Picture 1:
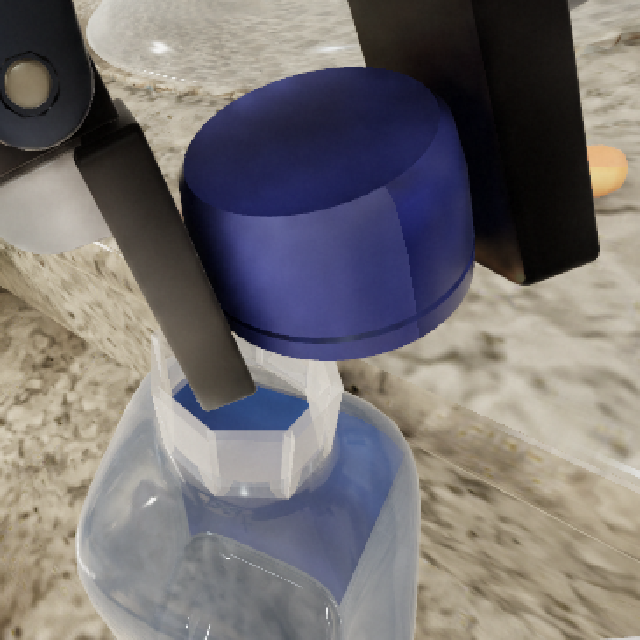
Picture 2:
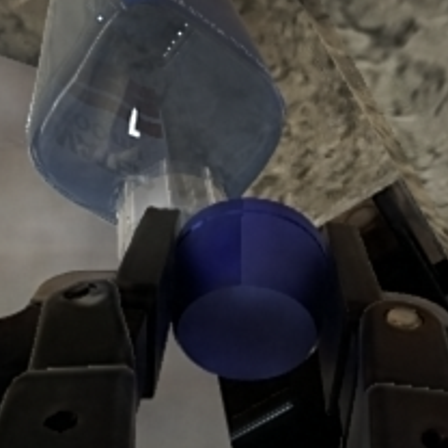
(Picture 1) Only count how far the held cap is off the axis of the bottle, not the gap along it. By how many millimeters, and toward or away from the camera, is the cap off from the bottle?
10.9 mm away from the camera.
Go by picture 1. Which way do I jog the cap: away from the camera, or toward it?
toward
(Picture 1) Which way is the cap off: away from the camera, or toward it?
away
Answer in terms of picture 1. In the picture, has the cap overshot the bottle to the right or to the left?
It has overshot to the right.
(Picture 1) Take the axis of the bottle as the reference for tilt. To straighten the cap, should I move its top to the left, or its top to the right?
Top to the right
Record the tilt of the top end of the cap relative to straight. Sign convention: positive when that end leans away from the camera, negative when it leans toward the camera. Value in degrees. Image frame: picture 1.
-5.2°
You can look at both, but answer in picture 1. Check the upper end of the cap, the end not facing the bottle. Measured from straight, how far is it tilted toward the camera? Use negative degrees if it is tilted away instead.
5.2°
